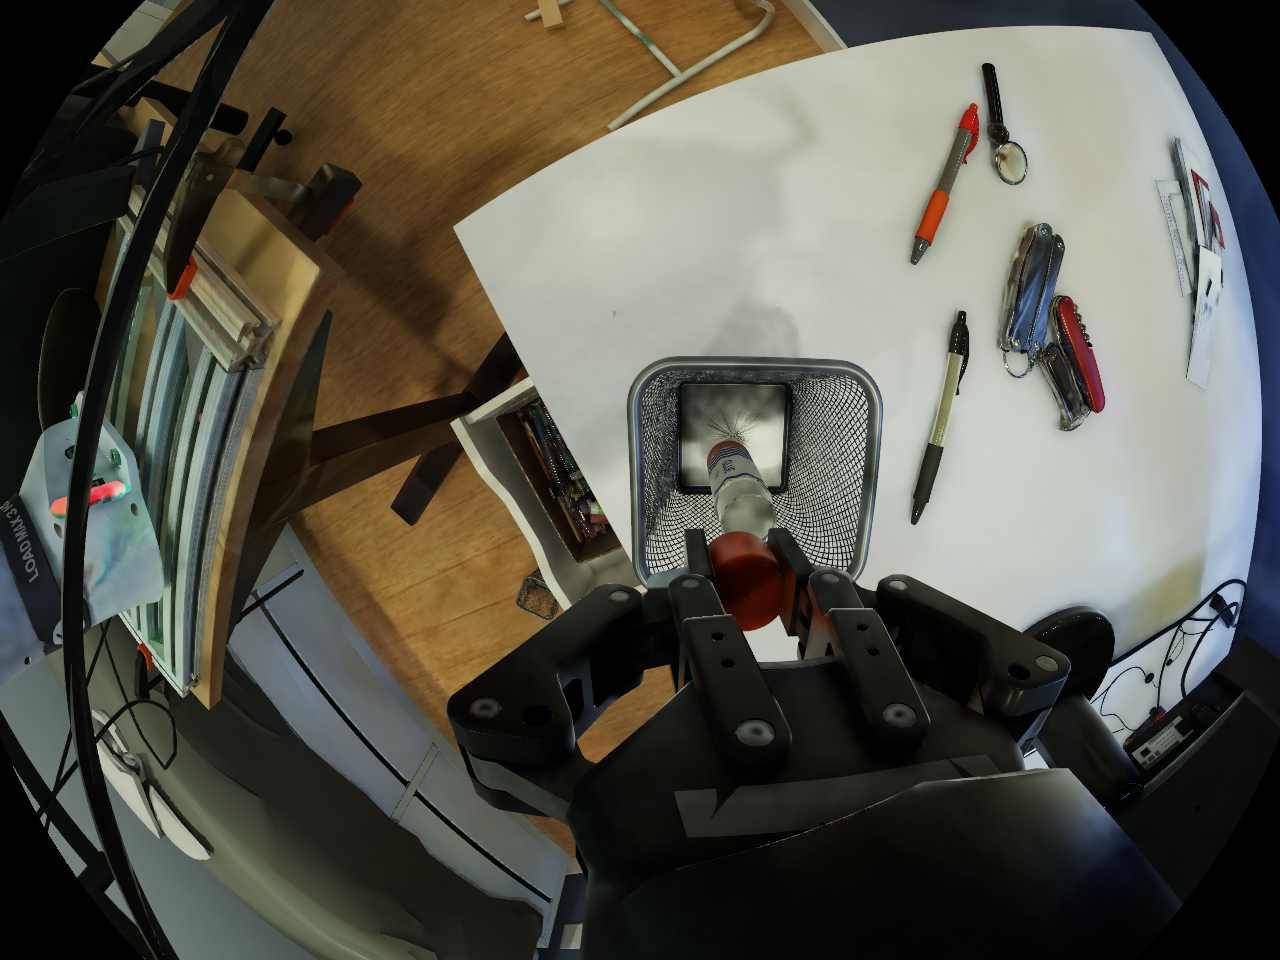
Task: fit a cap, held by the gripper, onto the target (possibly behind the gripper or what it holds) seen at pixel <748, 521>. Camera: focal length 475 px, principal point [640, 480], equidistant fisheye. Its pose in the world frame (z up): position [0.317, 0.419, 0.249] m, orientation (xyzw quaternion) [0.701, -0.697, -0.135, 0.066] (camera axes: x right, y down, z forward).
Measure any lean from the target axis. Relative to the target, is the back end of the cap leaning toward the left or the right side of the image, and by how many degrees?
Toward the right side, 5.2 degrees
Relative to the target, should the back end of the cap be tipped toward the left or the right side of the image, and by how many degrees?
Toward the left side, 5.2 degrees
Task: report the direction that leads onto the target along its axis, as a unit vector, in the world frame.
[0.00, 0.00, -1.00]
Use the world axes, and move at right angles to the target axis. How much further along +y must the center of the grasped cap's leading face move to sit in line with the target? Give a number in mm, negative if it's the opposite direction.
-7.6
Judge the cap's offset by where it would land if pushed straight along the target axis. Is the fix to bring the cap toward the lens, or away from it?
Toward the lens, 3.9 mm.
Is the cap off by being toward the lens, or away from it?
Away from the lens, 3.9 mm.
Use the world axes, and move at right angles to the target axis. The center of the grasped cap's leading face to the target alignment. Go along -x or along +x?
+x
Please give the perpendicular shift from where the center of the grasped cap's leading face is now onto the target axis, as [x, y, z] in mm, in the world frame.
[6.4, -7.6, 0.0]
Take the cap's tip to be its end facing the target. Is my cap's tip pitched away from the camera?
Yes.
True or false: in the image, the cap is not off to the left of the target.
False
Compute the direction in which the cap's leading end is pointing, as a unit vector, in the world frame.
[-0.09, 0.07, -0.99]
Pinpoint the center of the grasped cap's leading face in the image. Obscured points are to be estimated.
[735, 567]
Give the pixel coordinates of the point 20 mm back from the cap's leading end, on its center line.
[745, 590]
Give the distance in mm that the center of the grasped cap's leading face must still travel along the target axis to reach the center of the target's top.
28.9 mm
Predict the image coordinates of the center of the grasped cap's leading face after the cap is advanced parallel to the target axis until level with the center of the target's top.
[729, 535]
